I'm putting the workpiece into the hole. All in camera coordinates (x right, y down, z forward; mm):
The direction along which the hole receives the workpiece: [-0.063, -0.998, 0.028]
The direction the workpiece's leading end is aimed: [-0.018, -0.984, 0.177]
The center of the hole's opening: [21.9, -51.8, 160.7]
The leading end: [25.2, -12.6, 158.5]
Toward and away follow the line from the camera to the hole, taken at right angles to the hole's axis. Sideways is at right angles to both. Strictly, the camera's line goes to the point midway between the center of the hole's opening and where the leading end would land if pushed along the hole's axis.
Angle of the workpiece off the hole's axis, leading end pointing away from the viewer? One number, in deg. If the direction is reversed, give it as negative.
9

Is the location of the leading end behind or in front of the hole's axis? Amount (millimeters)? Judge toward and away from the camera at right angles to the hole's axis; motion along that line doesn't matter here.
in front, 1.0 mm

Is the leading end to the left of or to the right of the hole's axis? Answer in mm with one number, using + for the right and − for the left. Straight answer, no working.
1.0

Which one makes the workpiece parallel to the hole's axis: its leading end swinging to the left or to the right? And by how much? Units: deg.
left, 1 degree
